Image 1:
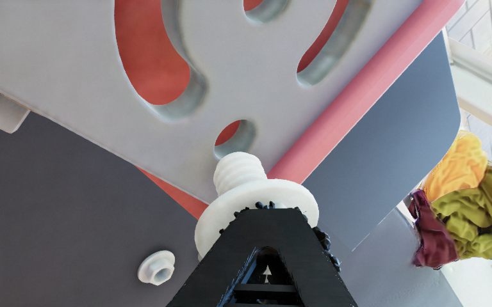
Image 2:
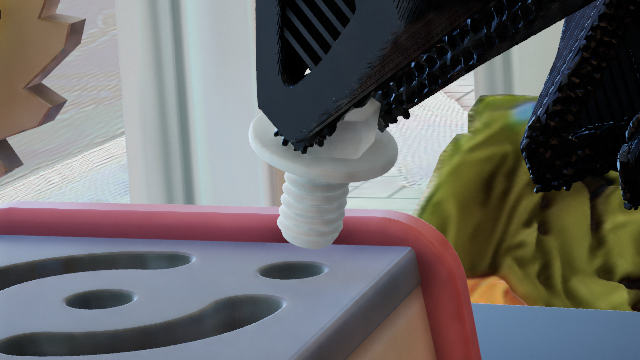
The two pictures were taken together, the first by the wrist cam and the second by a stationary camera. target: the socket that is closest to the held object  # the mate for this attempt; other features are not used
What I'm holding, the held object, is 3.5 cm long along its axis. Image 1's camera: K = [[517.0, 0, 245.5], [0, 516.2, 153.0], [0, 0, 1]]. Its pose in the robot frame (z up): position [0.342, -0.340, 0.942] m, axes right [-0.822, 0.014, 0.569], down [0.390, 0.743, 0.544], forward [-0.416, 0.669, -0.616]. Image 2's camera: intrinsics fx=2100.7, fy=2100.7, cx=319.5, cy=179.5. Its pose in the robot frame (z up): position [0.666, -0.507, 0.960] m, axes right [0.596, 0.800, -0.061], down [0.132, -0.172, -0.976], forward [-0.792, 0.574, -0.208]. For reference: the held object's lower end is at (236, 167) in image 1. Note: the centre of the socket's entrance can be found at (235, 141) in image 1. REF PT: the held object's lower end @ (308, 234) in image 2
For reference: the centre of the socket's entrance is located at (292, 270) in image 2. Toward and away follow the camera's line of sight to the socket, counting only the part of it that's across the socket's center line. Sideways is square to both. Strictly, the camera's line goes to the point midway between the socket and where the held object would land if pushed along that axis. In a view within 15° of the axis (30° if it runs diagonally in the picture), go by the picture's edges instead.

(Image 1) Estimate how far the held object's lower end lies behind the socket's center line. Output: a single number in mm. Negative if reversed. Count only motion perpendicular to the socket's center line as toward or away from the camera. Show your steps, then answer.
Image 1: leading end at (236, 167), socket at (235, 141)
Image 2: leading end at (308, 234), socket at (292, 270)
Let g be the gap along the axis, d the offset away from image 1's camera, and s the offset downward in image 1
s ≈ 5.7 mm
In image 1 it looks 5.7 mm out along the axis: 0.77 g + 0.64 d - 0.01 s = 5.7
In image 2 it looks 8.1 mm out along the axis: 0.97 g + 0.23 d - 0.1 s = 8.1
Solving: g = 9.5 mm, d = -2.5 mm
Final answer: -2.5
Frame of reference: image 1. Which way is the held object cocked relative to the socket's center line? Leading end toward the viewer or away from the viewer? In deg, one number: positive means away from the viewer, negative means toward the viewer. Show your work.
Leading end at (236, 167)
10 mm back along its center line: (245, 190)
If it were straight, that would be at (255, 186)
The difference has a component of 3.3 px toward the viewer
At about 1.98 px/mm, that's 3.3 / 1.98 = 1.7 mm
Its rear end leans asin(1.7 / 10) = 10° that way, so its leading end points away from the viewer
Final answer: 10
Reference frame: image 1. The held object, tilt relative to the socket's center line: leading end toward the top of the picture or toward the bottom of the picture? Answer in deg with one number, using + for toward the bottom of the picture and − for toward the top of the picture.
-17
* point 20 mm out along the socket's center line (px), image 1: (273, 177)
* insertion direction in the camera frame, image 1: [-0.57, -0.54, 0.62]
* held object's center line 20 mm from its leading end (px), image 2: (321, 158)
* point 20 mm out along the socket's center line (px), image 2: (287, 187)
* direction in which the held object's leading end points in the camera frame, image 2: [-0.15, 0.88, 0.46]
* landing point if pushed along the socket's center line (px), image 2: (310, 274)
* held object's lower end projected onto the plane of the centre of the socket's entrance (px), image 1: (219, 150)
